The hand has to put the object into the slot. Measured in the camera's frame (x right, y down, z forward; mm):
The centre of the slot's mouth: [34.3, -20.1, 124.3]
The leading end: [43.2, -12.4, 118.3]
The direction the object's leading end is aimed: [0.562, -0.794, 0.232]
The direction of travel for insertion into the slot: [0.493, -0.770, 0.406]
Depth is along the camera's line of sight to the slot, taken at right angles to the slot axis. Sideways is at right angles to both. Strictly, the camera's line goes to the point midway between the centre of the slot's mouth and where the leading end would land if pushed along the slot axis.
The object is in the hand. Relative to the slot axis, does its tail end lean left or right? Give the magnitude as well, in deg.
5° left

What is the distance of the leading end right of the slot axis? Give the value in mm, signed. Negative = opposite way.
+12.4

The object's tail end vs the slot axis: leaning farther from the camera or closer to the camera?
Farther

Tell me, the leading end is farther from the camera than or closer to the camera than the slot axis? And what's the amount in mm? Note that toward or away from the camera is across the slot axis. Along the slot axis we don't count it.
1.9 mm closer
